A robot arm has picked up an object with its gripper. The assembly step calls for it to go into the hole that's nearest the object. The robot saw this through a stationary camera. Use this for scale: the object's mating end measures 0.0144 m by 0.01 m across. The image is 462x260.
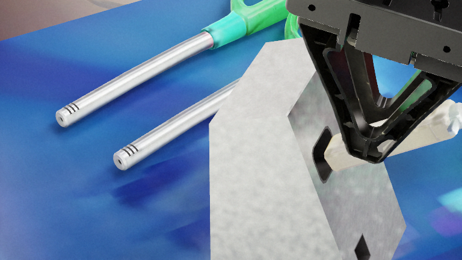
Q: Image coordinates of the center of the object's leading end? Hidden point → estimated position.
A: x=332, y=154
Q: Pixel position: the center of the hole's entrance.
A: x=325, y=154
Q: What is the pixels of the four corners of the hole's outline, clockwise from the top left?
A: x=327, y=125, x=339, y=156, x=323, y=184, x=311, y=152
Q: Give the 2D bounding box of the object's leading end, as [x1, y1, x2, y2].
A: [320, 134, 343, 174]
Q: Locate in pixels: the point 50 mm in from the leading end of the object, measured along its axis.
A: x=442, y=121
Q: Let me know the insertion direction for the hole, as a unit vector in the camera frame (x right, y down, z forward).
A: [-0.87, 0.09, 0.49]
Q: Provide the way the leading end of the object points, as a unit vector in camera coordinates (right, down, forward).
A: [-0.77, 0.26, 0.58]
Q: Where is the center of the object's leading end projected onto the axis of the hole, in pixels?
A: x=331, y=153
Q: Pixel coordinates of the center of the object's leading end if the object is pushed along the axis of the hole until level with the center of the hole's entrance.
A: x=325, y=154
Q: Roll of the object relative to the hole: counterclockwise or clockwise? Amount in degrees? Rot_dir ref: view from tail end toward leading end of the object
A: Counterclockwise, 3°
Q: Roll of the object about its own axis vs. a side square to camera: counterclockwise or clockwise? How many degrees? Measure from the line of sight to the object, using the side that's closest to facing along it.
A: Counterclockwise, 30°
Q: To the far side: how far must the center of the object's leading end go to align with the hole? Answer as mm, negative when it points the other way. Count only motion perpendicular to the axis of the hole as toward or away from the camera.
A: 0
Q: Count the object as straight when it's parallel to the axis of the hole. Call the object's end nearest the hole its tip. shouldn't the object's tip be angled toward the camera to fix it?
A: yes
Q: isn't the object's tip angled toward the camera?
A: no
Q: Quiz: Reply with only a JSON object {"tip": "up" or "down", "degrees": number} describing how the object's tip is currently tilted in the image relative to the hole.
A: {"tip": "down", "degrees": 10}
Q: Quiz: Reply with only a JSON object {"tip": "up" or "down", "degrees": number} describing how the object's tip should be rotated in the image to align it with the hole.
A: {"tip": "up", "degrees": 10}
